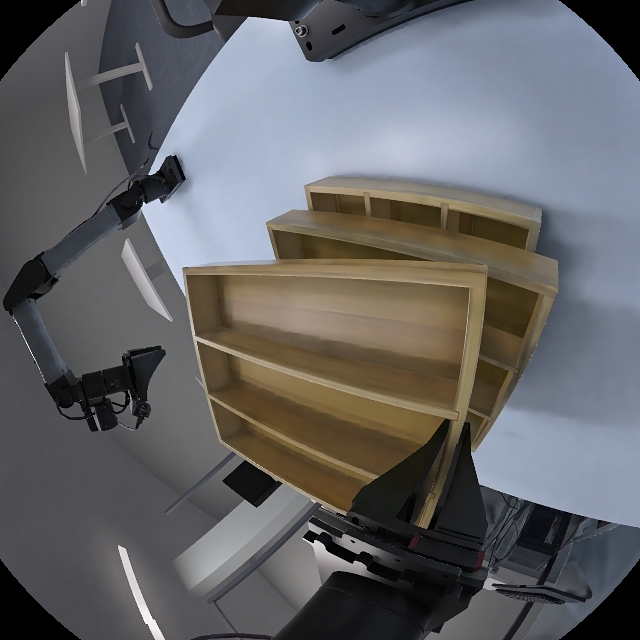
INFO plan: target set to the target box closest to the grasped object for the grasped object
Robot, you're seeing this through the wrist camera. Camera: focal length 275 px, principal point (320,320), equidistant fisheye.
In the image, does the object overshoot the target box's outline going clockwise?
No.

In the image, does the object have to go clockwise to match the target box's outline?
Yes.

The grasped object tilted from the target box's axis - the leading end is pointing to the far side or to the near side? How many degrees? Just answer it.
23 degrees to the far side

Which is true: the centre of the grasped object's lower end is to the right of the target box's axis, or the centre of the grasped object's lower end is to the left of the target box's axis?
Left

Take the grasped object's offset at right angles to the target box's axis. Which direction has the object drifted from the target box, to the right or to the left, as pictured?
It has drifted to the left.

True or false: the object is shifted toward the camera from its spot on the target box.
False

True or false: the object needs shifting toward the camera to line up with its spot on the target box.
True

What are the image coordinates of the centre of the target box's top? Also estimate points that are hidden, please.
(380,345)

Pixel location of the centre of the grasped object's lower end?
(314,384)

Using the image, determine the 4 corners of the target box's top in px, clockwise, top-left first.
(264,222), (559,288), (474,453), (306,364)

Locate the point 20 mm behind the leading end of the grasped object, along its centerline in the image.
(300,394)

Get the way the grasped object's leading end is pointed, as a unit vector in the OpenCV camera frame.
[0.58, -0.26, 0.77]

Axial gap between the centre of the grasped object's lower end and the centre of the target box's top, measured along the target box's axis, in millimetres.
67.0 mm

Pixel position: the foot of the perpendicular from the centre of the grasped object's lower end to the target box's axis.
(334,395)

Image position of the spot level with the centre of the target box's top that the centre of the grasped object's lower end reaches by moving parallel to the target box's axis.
(360,338)
